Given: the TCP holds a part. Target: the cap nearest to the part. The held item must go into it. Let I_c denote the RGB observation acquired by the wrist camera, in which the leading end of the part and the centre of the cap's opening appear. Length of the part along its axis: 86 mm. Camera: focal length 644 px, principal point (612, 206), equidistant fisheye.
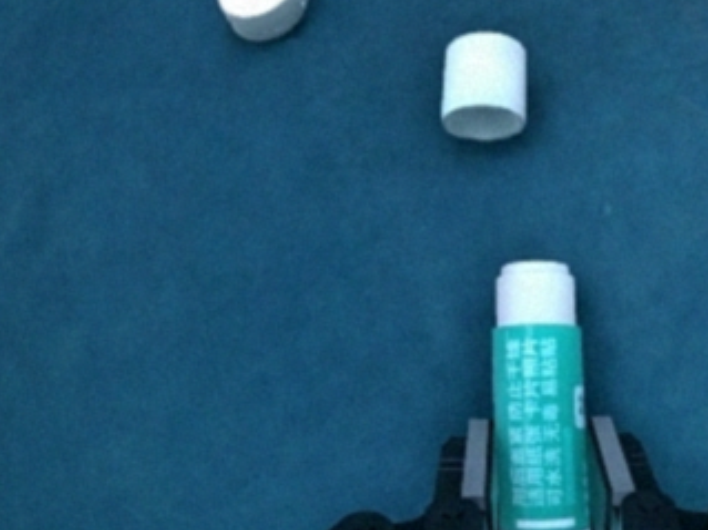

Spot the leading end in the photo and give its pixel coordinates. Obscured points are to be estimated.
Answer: (534, 268)
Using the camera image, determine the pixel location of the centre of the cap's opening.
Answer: (483, 124)
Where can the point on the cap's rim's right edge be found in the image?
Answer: (519, 124)
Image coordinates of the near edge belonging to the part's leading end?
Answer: (536, 261)
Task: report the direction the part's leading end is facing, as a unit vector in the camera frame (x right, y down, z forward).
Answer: [-0.05, -0.95, 0.30]
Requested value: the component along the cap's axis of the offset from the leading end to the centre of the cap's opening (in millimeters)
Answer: 43.9 mm
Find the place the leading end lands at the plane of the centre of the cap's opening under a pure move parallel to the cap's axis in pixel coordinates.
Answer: (533, 124)
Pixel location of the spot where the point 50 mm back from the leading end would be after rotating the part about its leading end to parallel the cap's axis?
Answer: (540, 450)
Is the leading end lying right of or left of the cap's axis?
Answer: right
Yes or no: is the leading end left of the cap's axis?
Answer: no
